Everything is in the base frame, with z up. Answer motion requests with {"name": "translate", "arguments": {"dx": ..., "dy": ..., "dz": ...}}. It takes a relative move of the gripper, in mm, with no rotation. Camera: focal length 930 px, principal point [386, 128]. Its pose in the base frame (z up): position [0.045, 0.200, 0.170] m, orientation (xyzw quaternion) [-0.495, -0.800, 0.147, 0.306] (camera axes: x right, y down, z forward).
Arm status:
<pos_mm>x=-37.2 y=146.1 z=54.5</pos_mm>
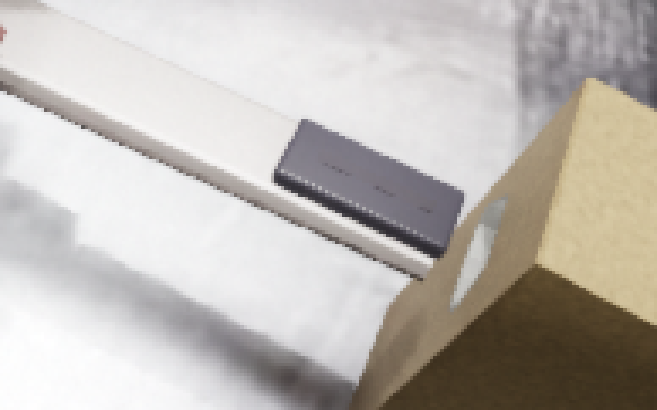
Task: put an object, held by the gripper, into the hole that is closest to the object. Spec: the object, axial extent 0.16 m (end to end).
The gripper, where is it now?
x=-37.2 y=146.1 z=54.5

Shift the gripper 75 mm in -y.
{"name": "translate", "arguments": {"dx": 0.0, "dy": -75.0, "dz": 0.0}}
